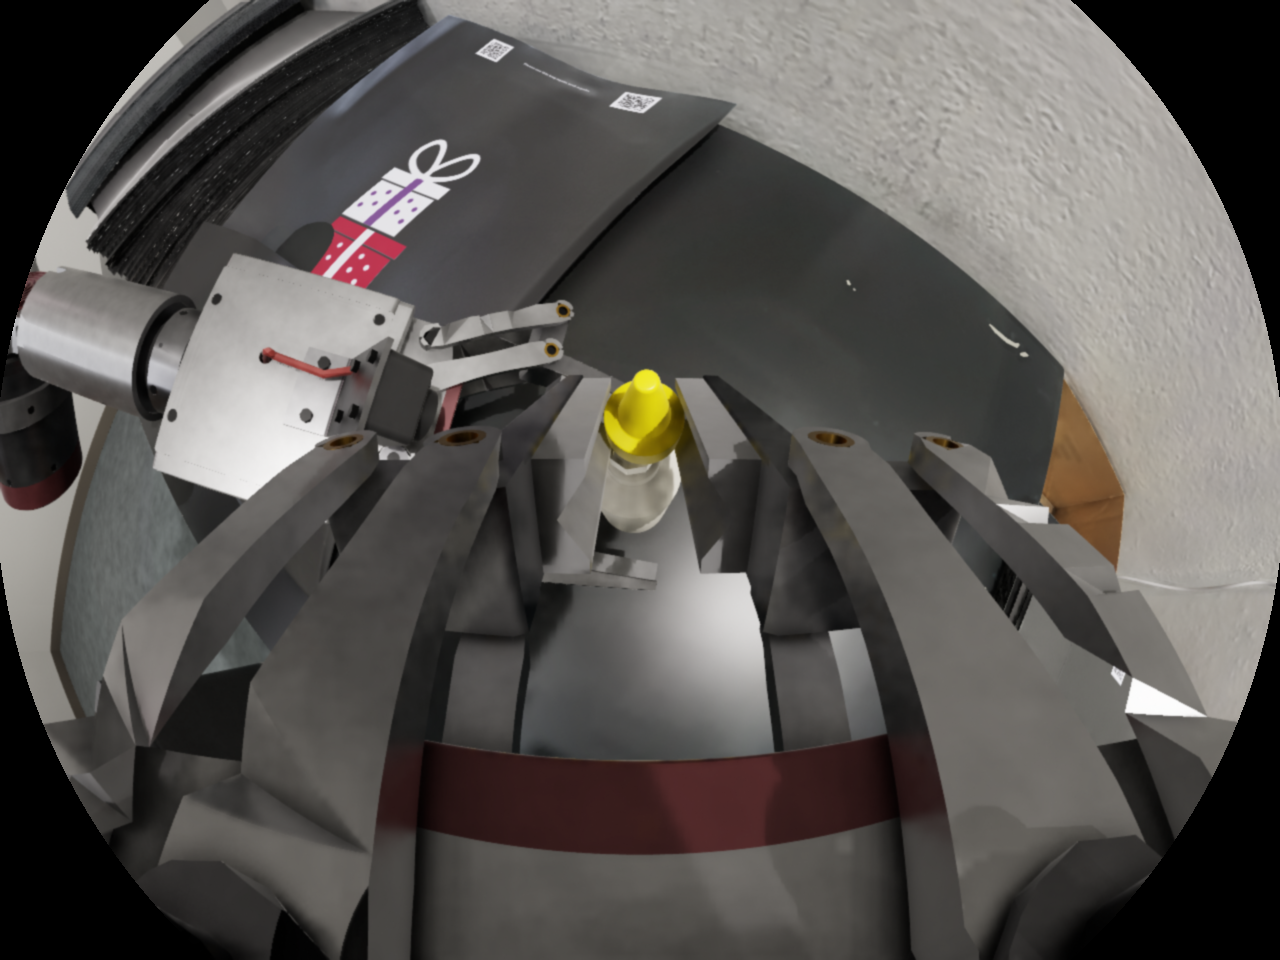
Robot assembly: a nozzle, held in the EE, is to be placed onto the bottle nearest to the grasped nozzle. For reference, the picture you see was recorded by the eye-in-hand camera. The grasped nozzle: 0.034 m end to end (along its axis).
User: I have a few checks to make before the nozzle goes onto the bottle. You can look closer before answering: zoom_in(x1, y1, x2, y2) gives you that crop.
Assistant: zoom_in(560, 350, 710, 500)
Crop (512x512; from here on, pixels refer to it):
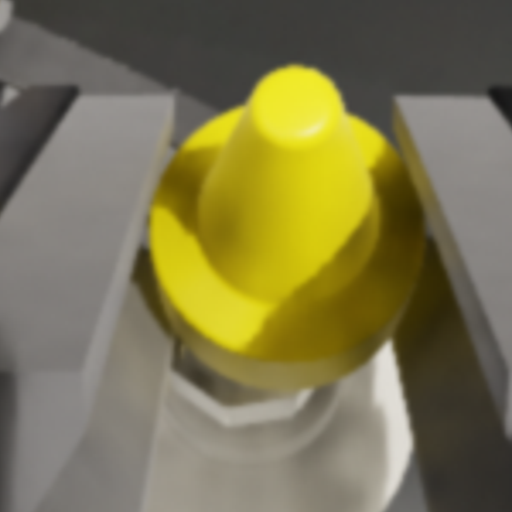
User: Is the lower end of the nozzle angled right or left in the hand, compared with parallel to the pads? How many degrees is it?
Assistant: Left, 1°
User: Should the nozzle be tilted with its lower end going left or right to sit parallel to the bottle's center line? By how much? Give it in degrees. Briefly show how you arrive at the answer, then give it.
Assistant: Lower end at (284, 269)
30 mm back along its center line: (294, 128)
If it were straight, that would be at (295, 126)
The difference has a component of 0.4 px left
At about 16.76 px/mm, that's 0.4 / 16.76 = 0.0 mm
Its rear end leans asin(0.0 / 30) = 0° that way
Answer: 0°
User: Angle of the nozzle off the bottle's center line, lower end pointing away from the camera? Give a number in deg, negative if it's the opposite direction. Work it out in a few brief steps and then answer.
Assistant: If it were straight, the nozzle would be seen about 17° from end-on
It's seen about 16° from end-on
Its rear end leans 17 - 16 = 1° toward the camera, so its lower end points away from the camera
Answer: 1
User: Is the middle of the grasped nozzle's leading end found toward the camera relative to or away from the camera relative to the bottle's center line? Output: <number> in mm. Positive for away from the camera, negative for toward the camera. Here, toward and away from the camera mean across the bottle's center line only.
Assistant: 1.9
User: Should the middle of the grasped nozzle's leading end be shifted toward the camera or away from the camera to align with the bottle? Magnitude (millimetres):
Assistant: Toward, 1.9 mm
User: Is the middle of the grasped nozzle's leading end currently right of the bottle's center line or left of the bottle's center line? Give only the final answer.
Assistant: Right
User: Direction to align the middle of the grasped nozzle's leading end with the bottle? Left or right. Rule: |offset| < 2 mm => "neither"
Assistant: Left
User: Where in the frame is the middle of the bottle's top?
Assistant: (247, 318)
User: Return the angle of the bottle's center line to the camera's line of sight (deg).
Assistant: 15°
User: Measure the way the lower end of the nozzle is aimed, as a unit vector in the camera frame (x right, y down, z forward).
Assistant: [-0.01, 0.17, 0.99]
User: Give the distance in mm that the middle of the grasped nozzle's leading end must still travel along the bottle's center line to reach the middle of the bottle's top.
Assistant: Unclear from nearly end-on: about 0 to 11 mm. A side view would help.
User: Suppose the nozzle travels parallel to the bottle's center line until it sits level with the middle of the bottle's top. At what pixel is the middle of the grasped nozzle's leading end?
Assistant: (282, 298)
